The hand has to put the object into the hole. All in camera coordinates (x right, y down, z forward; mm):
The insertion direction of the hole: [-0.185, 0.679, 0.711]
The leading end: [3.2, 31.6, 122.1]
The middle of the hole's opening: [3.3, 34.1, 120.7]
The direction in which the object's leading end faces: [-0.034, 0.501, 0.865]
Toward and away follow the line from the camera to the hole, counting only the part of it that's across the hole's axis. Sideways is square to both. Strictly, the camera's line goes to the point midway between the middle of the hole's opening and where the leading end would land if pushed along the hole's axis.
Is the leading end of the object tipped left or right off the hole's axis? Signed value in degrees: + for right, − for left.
3
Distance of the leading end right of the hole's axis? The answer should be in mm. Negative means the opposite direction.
-1.2
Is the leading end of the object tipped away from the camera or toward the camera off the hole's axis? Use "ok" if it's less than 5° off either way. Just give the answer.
Away
